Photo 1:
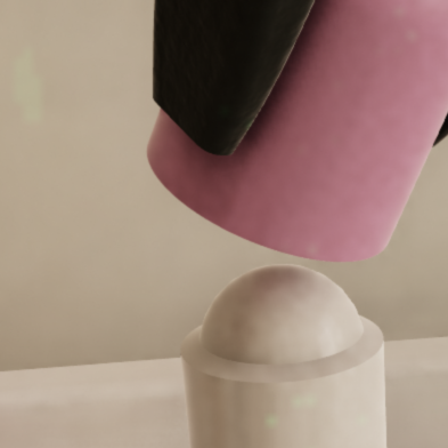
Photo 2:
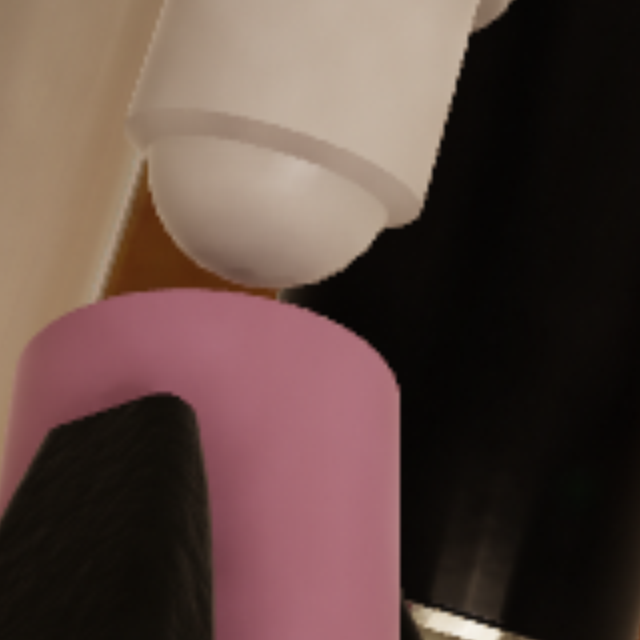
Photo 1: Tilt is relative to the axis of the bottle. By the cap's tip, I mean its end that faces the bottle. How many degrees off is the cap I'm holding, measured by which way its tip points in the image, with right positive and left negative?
-24°

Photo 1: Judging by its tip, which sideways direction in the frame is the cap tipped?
Left

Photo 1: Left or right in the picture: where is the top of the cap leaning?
Right

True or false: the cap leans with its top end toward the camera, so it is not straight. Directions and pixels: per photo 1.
True

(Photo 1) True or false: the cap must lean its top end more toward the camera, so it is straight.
False
